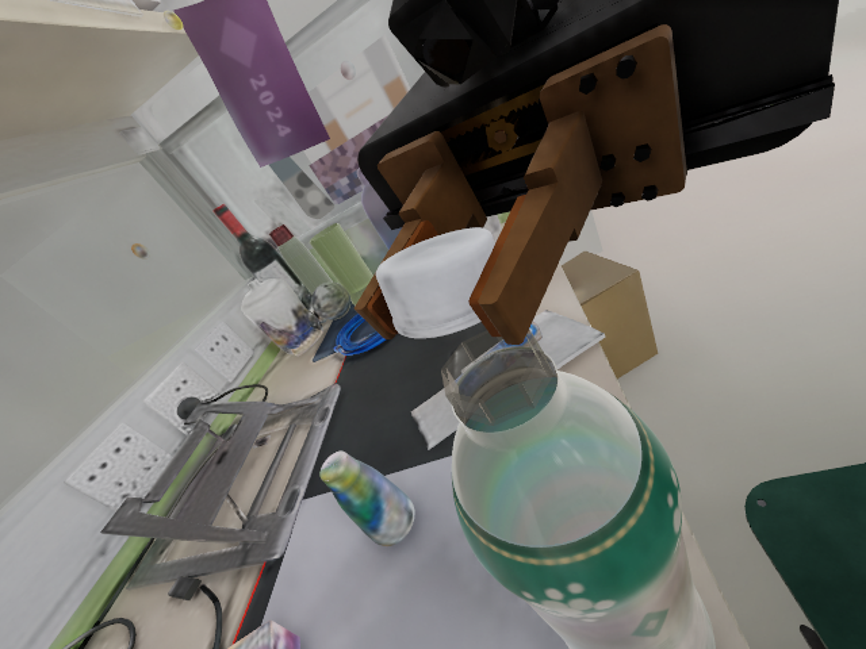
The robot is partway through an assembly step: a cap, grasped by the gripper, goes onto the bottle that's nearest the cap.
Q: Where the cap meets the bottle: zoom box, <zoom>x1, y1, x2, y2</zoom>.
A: <zoom>320, 210, 560, 450</zoom>
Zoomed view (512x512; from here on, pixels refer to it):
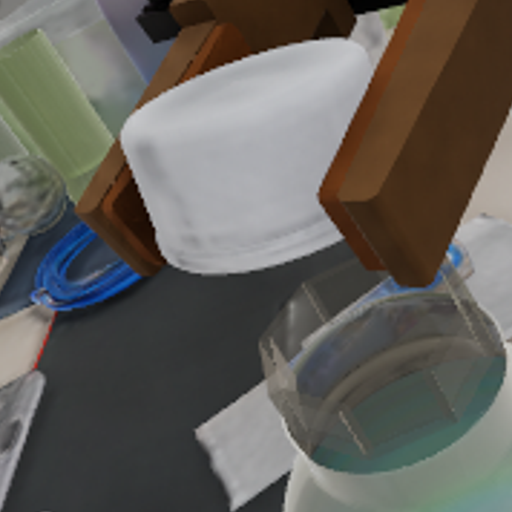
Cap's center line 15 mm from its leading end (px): (240, 91)
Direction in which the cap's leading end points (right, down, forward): [0.33, 0.86, 0.39]
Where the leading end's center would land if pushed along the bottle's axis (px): (311, 261)

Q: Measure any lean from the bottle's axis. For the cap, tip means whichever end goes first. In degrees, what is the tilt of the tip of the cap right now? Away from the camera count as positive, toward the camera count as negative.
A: -6°
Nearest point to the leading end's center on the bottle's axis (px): (326, 263)
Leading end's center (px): (281, 208)

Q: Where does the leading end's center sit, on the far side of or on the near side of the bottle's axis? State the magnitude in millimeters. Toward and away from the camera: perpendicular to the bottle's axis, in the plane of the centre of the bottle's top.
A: Far side, 15.3 mm

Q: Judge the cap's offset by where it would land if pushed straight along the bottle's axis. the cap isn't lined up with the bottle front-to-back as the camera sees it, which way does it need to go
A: forward, toward the camera

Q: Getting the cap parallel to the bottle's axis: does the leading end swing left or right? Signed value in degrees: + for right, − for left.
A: +10

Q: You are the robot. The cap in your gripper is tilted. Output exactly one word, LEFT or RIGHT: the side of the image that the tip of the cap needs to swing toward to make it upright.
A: RIGHT
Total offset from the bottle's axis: 15.3 mm
